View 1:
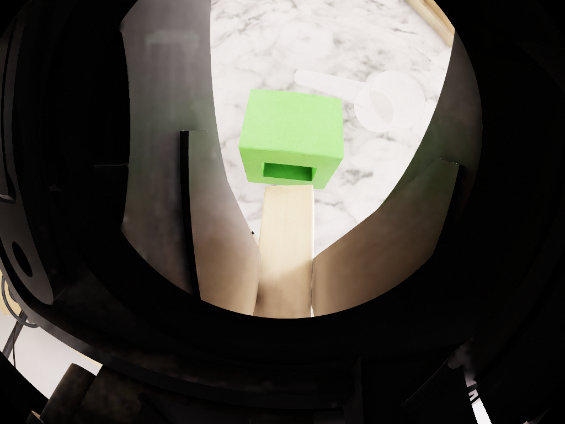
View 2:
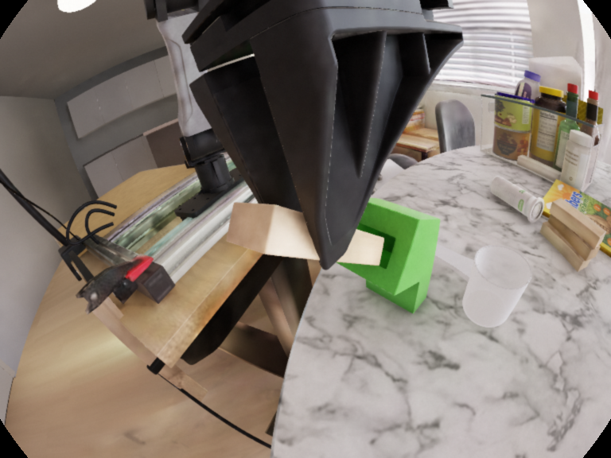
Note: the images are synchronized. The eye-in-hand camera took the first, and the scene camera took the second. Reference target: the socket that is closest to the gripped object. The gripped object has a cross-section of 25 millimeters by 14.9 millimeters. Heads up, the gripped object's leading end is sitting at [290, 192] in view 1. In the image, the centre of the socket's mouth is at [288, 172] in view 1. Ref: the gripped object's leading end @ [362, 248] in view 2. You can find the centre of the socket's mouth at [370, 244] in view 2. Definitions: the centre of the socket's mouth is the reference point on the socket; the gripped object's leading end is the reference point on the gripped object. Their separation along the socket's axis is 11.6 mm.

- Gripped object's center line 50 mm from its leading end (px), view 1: [285, 286]
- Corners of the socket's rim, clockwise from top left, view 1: [261, 162], [317, 168], [311, 181], [262, 176]
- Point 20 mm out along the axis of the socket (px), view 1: [285, 206]
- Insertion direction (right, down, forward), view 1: [0.09, -0.97, 0.24]
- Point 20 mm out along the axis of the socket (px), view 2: [350, 248]
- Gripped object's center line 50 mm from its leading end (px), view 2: [299, 235]
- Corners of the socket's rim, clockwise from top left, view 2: [355, 221], [396, 237], [386, 269], [348, 250]
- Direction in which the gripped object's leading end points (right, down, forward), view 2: [0.67, 0.16, 0.72]
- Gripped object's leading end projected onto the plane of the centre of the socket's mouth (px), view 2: [373, 246]
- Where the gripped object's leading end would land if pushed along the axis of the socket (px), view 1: [292, 172]

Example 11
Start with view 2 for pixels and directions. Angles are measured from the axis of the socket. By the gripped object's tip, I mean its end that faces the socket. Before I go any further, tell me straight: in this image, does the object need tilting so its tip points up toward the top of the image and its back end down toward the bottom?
Yes

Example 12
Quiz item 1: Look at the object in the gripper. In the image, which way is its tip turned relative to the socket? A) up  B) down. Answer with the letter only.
B

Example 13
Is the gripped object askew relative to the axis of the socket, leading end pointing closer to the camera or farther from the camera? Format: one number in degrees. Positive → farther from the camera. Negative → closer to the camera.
7

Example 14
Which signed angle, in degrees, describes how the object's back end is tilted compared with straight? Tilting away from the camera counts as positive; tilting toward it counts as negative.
-7°

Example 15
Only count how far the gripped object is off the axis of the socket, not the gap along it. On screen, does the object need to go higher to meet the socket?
Yes

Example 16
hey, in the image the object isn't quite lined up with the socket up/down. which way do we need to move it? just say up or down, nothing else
up

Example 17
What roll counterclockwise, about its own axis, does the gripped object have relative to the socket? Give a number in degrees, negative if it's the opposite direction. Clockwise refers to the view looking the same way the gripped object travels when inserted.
13

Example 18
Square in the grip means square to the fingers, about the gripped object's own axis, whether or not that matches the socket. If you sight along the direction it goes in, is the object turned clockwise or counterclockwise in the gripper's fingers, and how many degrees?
Counterclockwise, 12 degrees

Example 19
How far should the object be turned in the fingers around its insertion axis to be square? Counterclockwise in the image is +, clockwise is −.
-12°

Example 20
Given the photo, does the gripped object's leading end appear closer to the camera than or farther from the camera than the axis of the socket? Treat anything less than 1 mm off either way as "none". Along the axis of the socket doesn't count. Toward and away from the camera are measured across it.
Closer

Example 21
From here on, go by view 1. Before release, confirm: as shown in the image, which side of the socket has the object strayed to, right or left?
Right

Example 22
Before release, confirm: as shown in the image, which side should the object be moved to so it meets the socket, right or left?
Left

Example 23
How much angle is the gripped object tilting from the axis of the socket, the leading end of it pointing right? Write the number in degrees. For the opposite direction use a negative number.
-1

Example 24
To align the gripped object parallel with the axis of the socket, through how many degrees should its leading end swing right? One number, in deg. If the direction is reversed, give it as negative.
1
